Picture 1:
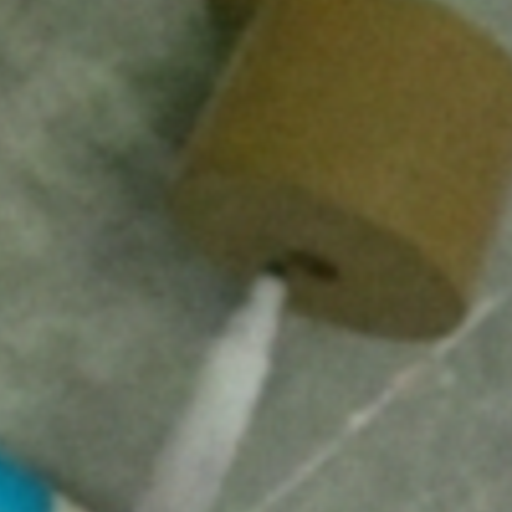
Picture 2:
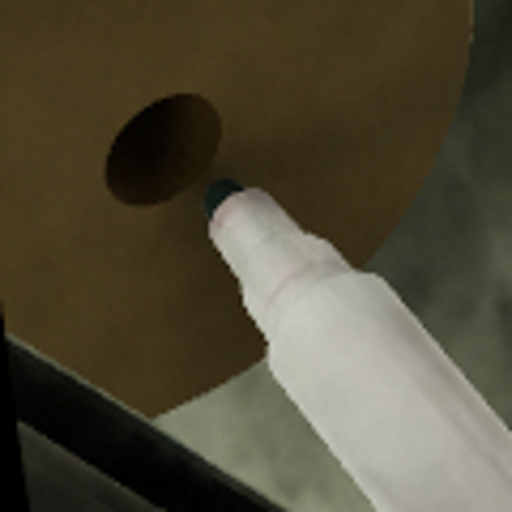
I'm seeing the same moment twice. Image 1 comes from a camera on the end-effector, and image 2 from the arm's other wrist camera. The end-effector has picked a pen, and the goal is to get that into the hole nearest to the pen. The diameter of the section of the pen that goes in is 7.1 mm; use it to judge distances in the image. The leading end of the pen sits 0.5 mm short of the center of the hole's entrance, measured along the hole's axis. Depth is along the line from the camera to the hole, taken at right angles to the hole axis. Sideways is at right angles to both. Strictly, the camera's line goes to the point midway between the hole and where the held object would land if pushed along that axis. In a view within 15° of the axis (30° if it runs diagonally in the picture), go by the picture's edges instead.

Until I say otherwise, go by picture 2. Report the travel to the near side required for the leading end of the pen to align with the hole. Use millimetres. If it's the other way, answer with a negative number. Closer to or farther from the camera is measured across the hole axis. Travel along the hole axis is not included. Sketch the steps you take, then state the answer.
Picture 2: leading end at [216, 187], hole at [163, 150]
Picture 1: leading end at [280, 263], hole at [312, 265]
Let g be the gap along the axis, d the offset away from picture 2's camera, and s the offset to the right in picture 2
s ≈ 1.0 mm
In picture 2 it looks 4.1 mm out along the axis: 0.75 g + 0.66 d = 4.1
In picture 1 it looks -4.6 mm across the axis (right is positive): -0.89 d + 0.47 s = -4.6
Solving: g = 0.5 mm, d = 5.7 mm
Answer: 5.7
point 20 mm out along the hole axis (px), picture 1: [260, 384]
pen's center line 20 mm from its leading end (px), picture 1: [230, 379]
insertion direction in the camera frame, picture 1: [0.40, -0.89, 0.21]
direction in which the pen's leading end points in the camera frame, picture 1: [0.39, -0.88, 0.27]
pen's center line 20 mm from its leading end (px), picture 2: [362, 370]
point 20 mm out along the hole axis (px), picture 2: [325, 332]
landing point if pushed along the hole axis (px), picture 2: [212, 183]
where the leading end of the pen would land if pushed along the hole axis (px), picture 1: [281, 260]
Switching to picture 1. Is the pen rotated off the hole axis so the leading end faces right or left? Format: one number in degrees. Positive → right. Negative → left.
-1
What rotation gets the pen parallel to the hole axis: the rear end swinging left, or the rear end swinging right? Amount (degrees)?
left, 1°
